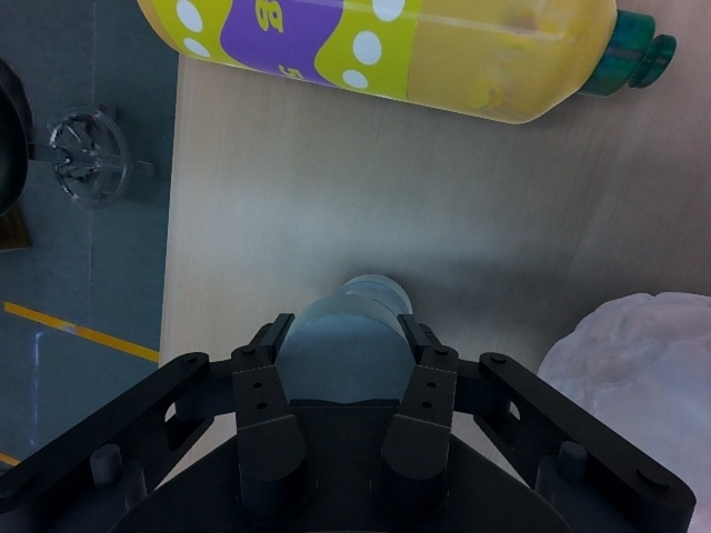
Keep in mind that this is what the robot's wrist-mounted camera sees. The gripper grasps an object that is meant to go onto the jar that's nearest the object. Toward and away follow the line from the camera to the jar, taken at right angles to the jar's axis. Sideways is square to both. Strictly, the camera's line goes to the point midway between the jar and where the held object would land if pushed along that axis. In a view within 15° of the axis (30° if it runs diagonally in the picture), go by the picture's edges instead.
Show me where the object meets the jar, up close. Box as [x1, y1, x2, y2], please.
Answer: [220, 190, 460, 430]
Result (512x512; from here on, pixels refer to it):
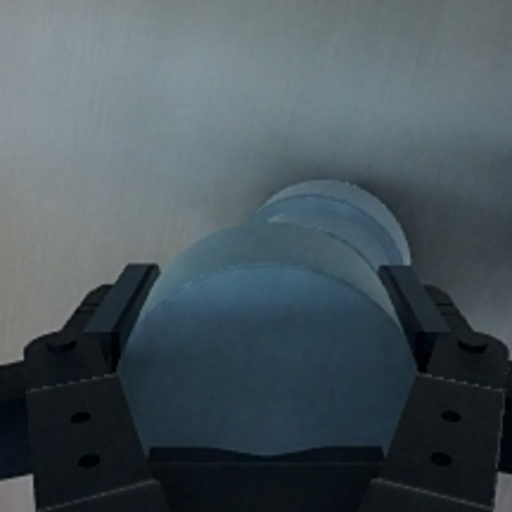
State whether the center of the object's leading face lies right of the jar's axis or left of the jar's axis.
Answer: left
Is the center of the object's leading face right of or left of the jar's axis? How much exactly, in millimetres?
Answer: left, 2.7 mm
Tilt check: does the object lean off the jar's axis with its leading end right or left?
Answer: left
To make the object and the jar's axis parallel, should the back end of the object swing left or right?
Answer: left
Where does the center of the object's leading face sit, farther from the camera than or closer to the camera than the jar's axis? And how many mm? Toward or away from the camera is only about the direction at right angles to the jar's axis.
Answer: closer, 5.0 mm
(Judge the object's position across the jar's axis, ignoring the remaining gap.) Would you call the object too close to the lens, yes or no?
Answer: Yes
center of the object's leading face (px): (268, 345)
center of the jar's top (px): (301, 309)
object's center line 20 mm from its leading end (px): (267, 399)
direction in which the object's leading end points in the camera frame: [-0.02, -0.21, 0.98]
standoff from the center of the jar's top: 32.3 mm
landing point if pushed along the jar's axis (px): (300, 288)
